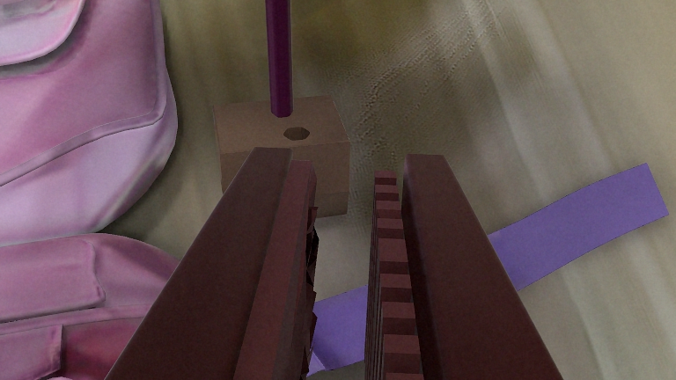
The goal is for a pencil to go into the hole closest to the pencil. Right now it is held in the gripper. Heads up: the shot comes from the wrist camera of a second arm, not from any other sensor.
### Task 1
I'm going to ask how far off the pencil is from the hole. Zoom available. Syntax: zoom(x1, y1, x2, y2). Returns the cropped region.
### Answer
zoom(180, 30, 360, 210)
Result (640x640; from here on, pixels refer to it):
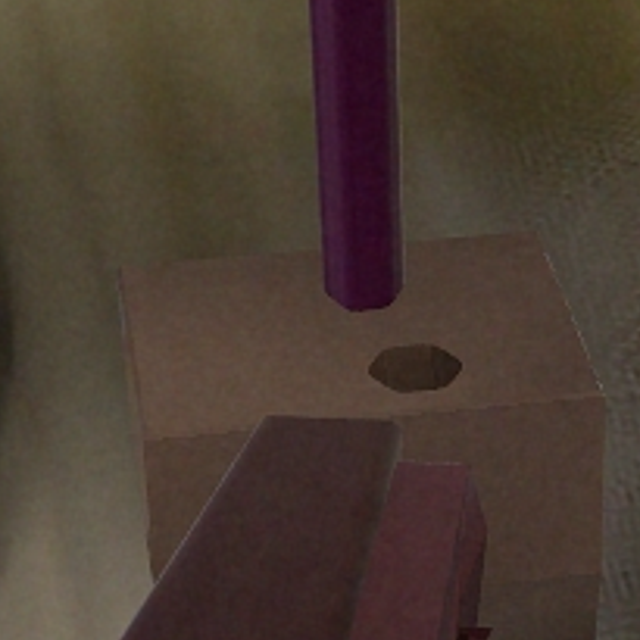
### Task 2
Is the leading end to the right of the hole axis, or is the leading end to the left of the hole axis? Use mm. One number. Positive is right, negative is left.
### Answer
-5
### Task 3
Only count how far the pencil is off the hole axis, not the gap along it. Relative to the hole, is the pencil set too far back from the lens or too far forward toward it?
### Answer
Too far forward toward the lens, 7 mm.
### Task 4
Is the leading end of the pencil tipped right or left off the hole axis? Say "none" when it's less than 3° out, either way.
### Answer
none
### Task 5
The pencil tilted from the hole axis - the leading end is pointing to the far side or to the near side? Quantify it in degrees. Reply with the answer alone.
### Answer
9° to the far side
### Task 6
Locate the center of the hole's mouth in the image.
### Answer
(415,368)
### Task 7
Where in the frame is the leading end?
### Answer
(364,289)
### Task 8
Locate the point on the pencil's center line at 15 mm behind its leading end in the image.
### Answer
(359,169)
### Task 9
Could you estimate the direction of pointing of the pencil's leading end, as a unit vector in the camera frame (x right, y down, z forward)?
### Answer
[-0.02, 0.72, 0.69]
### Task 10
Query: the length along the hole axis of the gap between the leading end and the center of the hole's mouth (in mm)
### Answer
14
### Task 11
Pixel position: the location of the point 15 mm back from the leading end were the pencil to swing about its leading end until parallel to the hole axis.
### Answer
(360,157)
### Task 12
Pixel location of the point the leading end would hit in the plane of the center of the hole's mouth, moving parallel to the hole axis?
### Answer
(367,403)
